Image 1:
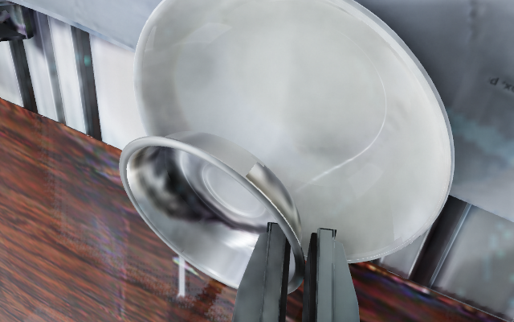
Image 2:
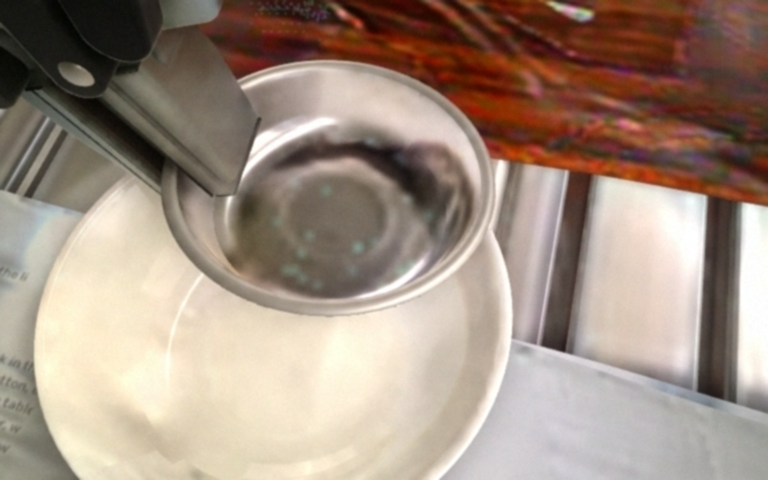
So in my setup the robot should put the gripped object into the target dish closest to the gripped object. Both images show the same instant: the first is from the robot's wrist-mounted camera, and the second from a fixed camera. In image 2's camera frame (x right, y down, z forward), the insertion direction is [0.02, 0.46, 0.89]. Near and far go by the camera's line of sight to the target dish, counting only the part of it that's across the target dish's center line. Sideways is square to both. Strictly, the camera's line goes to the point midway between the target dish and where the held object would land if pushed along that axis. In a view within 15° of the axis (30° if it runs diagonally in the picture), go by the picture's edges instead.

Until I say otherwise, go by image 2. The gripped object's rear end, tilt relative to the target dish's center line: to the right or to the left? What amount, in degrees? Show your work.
Leading end at (331, 216)
10 mm back along its center line: (331, 186)
If it were straight, that would be at (326, 192)
The difference has a component of 6.2 px to the right
At about 4.95 px/mm, that's 6.2 / 4.95 = 1.3 mm
Its rear end leans asin(1.3 / 10) = 7° that way, so its leading end points to the left
Answer: 7° right
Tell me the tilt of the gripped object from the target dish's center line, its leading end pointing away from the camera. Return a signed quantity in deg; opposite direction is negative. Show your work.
Leading end at (331, 216)
10 mm back along its center line: (331, 186)
If it were straight, that would be at (326, 192)
The difference has a component of 4.2 px further from the camera
At about 4.22 px/mm, that's 4.2 / 4.22 = 1.0 mm
Its rear end leans asin(1.0 / 10) = 6° that way, so its leading end points nearer to the camera
Answer: -6
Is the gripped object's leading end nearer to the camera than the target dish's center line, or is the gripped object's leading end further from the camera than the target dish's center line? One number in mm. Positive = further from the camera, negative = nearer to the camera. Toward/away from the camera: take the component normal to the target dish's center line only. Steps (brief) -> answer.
Image 2: leading end at (331, 216), target dish at (272, 299)
Image 1: leading end at (234, 188), target dish at (274, 138)
Let g be the gap along the axis, d the offset away from image 2's camera, and s the offset to the right in image 2
s ≈ 16.9 mm
In image 2 it looks 11.3 mm out along the axis: 0.42 g + 0.9 d - 0.12 s = 11.3
In image 1 it looks 19.7 mm out along the axis: 0.7 g + 0.4 d + 0.6 s = 19.7
Solving: g = 7.1 mm, d = 11.5 mm
Answer: +11.5
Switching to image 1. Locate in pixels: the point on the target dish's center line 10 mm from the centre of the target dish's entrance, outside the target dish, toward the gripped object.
(258, 158)
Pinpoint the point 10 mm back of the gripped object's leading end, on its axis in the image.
(216, 211)
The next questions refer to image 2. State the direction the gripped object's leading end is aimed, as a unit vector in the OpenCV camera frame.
[-0.06, 0.57, 0.82]
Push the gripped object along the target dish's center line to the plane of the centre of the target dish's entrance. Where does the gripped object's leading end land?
(334, 232)
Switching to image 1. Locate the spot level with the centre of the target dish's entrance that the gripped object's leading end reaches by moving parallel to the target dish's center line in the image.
(245, 174)
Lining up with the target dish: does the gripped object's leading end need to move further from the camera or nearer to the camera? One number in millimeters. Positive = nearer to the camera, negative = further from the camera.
+20.5
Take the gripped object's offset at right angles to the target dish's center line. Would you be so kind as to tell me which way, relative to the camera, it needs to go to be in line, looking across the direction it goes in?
Toward the camera
